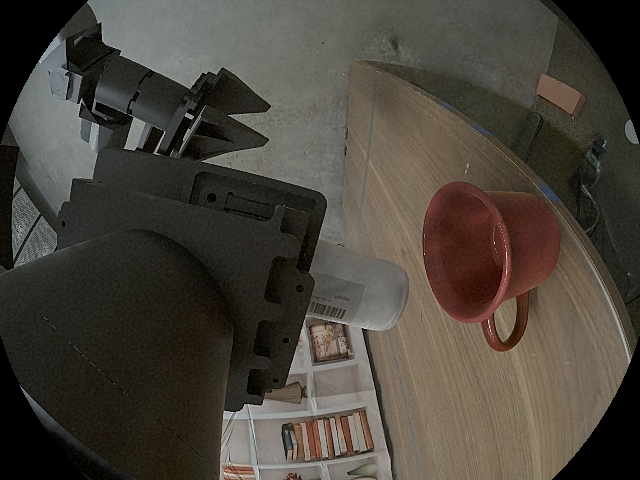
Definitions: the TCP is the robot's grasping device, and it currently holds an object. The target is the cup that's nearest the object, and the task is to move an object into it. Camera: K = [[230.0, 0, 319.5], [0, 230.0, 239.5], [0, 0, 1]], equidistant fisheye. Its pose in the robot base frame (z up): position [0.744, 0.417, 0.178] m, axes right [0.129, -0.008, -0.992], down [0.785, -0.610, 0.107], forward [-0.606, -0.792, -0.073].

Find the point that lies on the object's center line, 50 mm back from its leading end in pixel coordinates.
(329, 281)

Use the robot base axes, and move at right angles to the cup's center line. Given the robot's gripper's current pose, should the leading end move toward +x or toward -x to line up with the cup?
-x

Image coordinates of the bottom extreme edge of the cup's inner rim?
(464, 318)

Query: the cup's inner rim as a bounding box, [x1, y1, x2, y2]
[423, 187, 502, 318]

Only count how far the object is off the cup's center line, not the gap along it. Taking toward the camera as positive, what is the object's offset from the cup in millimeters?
-28.1 mm

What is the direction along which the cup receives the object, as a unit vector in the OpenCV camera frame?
[0.99, -0.11, 0.07]

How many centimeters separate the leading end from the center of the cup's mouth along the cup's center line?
3.62 cm

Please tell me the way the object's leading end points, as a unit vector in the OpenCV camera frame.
[0.96, 0.28, 0.00]

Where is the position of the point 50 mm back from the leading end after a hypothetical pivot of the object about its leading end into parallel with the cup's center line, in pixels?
(326, 310)

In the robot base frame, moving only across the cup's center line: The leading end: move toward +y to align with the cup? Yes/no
yes

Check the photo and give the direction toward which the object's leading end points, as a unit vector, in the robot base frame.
[0.34, -0.18, -0.92]

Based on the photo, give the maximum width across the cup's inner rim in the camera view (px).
132 px

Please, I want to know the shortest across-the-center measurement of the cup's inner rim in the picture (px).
78 px

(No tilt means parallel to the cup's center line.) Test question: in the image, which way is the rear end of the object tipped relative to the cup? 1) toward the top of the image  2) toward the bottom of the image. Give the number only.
1

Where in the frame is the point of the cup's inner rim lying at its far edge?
(425, 263)

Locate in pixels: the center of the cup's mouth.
(455, 254)

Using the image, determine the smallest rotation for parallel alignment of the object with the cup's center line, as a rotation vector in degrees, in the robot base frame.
[10, 20, 0]

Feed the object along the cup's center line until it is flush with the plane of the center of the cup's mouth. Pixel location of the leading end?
(439, 290)

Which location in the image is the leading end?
(396, 299)
